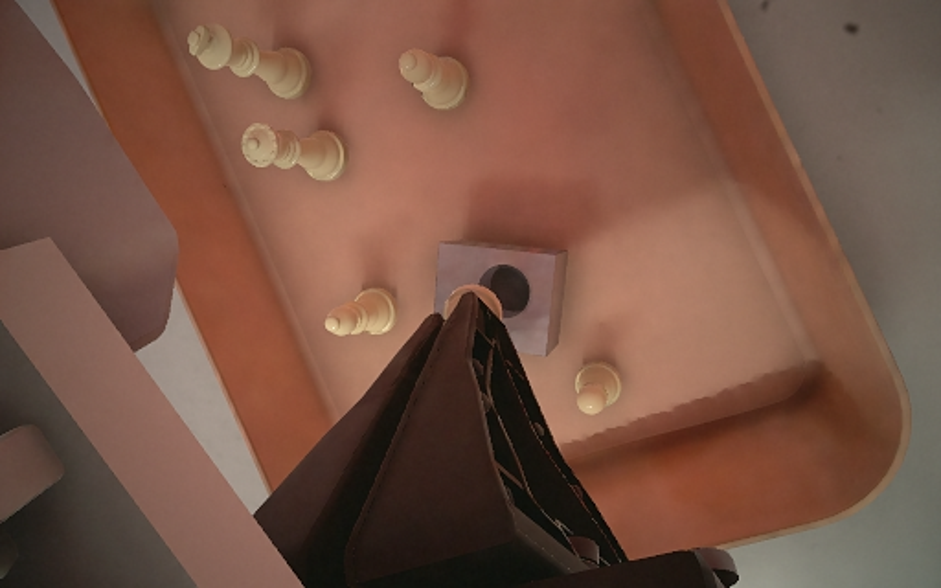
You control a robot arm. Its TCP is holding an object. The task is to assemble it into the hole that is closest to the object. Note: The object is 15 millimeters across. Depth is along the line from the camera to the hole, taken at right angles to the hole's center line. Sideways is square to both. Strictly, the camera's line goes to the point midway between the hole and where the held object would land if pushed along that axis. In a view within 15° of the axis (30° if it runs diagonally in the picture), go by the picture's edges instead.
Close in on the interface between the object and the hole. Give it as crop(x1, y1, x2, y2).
crop(420, 200, 610, 390)
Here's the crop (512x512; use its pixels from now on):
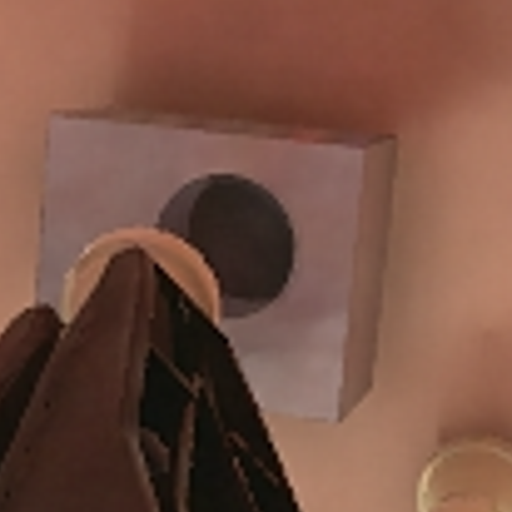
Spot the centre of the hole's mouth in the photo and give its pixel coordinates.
[223, 247]
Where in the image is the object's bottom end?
[144, 300]
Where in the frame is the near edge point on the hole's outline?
[288, 217]
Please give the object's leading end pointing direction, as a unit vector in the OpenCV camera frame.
[0.23, -0.33, 0.91]
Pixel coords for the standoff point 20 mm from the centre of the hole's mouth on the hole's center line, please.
[172, 269]
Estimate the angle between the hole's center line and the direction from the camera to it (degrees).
17 deg
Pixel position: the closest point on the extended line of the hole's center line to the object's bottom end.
[138, 284]
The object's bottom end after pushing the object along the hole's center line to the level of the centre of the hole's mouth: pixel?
[228, 259]
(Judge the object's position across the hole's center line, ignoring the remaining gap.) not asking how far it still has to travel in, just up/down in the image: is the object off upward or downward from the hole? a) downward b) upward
a
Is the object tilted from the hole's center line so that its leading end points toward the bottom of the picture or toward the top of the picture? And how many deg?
Can't tell exactly from this view: probably between 17 deg up and 14 deg down. A closer look or another angle would help.
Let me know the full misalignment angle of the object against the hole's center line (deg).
13 deg
